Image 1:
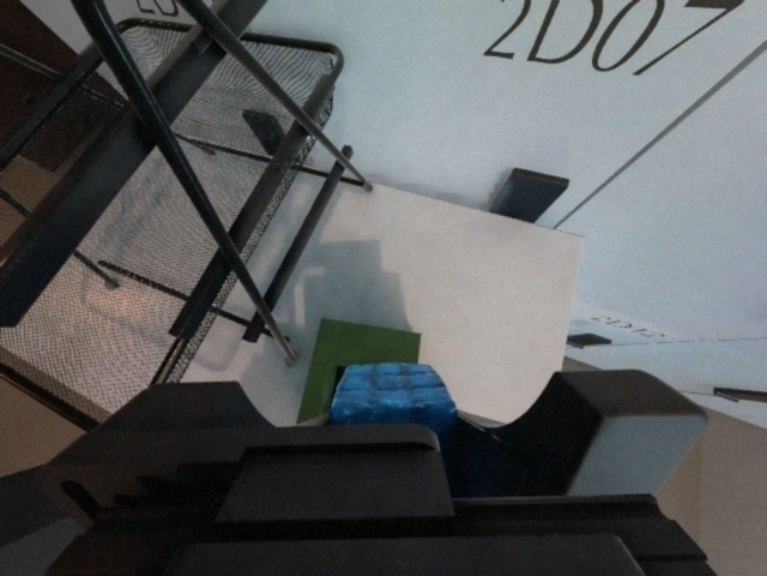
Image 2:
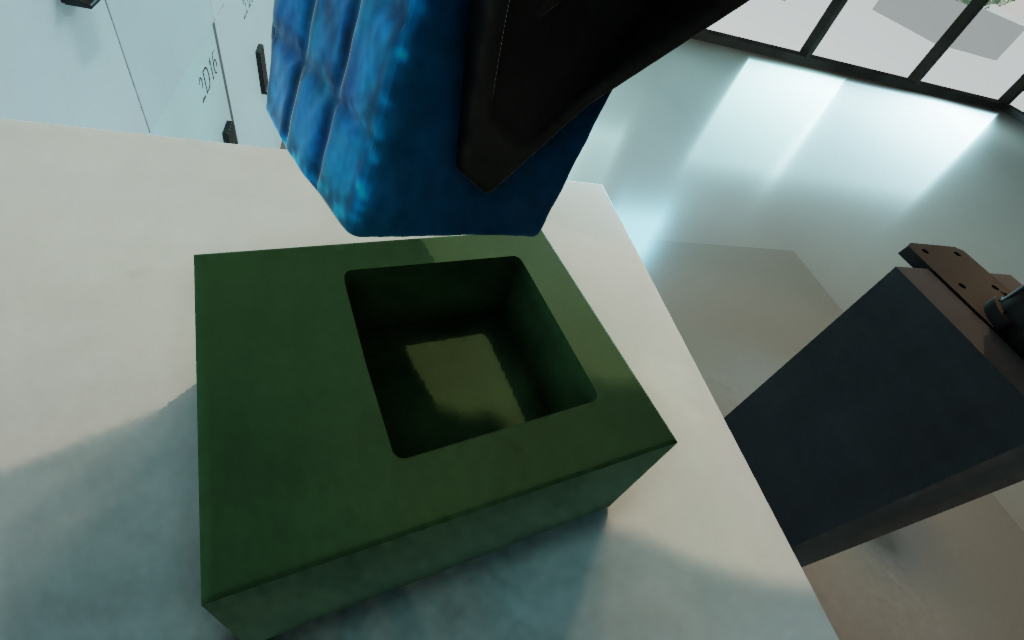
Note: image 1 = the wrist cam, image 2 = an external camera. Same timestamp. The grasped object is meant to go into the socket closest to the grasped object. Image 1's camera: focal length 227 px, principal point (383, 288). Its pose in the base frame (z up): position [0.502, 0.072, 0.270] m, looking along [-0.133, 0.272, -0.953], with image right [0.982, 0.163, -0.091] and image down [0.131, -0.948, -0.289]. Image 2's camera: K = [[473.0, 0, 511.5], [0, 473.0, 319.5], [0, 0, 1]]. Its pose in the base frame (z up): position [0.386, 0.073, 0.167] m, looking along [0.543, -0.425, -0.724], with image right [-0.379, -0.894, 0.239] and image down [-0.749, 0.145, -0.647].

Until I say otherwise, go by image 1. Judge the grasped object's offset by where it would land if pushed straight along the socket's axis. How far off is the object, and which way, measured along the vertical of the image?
10.2 mm toward the top

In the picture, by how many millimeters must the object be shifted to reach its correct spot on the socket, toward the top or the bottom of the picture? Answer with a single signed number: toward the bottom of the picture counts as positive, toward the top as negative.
+10.2 mm

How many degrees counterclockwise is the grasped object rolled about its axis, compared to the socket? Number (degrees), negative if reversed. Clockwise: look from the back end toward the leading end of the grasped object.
+10

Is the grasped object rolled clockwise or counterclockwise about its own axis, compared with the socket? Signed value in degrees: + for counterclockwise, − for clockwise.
+10

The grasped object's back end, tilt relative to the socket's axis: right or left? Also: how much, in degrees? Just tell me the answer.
right, 5 degrees

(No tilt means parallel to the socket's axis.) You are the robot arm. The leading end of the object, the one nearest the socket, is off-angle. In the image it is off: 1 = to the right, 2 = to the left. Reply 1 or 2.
2

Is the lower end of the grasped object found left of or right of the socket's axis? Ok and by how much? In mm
right, 31.3 mm

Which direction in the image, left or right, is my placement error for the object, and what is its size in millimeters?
Right, 31.3 mm

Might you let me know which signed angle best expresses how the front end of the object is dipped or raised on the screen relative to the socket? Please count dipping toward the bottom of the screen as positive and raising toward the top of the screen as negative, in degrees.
-15°

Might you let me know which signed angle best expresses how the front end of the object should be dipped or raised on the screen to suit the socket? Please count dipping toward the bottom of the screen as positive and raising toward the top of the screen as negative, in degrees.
+15°

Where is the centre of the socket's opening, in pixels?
(357, 408)

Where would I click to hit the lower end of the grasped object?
(390, 404)

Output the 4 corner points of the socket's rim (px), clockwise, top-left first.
(328, 363), (400, 376), (389, 459), (311, 441)

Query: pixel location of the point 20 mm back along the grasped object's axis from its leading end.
(391, 419)

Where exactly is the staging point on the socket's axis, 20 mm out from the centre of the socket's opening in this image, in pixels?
(352, 413)

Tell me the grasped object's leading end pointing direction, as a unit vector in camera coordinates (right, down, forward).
[0.00, 0.03, 1.00]

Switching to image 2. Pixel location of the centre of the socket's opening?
(468, 335)

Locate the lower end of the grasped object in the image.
(405, 178)

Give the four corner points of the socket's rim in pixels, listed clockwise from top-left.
(341, 271), (518, 254), (604, 403), (391, 461)

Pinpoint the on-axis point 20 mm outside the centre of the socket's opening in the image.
(481, 291)

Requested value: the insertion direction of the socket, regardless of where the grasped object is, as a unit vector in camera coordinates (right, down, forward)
[-0.24, 0.65, 0.72]

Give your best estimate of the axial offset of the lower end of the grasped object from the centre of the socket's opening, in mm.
37.2 mm

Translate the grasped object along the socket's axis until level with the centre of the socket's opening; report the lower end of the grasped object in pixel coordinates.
(396, 275)

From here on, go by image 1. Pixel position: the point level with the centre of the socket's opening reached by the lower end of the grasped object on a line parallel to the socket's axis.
(393, 395)

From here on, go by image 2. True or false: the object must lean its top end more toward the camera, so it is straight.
True

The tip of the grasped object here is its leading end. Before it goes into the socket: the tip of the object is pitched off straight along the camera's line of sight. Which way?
Toward the lens

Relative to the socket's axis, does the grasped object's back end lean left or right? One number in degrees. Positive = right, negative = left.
+10

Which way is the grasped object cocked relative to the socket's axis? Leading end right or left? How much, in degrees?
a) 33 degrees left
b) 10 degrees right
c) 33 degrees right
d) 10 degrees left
d
